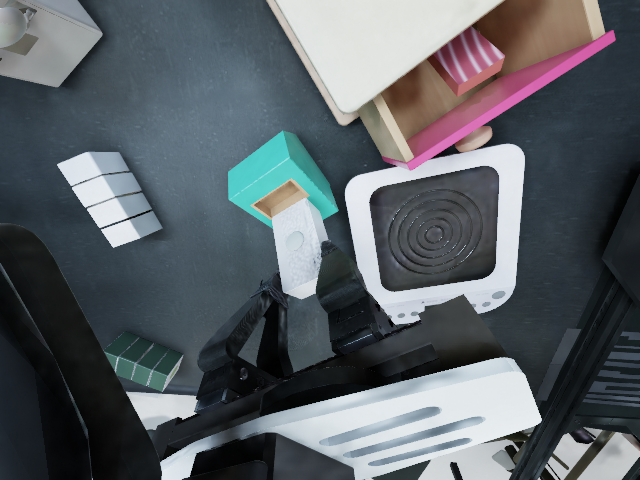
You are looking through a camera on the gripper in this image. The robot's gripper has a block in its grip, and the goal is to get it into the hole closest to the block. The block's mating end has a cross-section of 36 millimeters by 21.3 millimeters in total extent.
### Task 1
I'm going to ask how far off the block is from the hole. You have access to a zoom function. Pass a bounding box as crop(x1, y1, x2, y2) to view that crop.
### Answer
crop(190, 140, 350, 300)
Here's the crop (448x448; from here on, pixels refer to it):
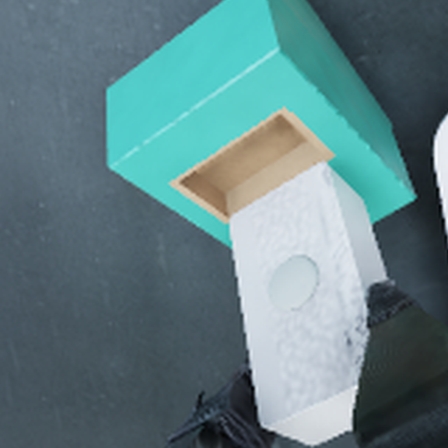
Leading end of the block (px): (296, 205)
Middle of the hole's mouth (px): (253, 169)
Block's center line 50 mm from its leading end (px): (327, 344)
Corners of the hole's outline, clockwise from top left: (177, 182), (281, 113), (326, 157), (229, 218)
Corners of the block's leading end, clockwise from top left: (228, 216), (325, 158), (361, 195), (270, 246)
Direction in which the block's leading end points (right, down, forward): [-0.22, -0.81, 0.55]
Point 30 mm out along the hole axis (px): (268, 250)
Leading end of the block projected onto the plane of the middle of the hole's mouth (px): (295, 202)
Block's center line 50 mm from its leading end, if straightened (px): (327, 343)

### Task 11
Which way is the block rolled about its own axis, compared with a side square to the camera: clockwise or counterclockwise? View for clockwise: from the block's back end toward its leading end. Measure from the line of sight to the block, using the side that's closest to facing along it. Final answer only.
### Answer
Counterclockwise

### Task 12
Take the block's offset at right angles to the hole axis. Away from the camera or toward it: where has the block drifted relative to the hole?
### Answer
Away from it

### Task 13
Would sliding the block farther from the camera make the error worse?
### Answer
Yes
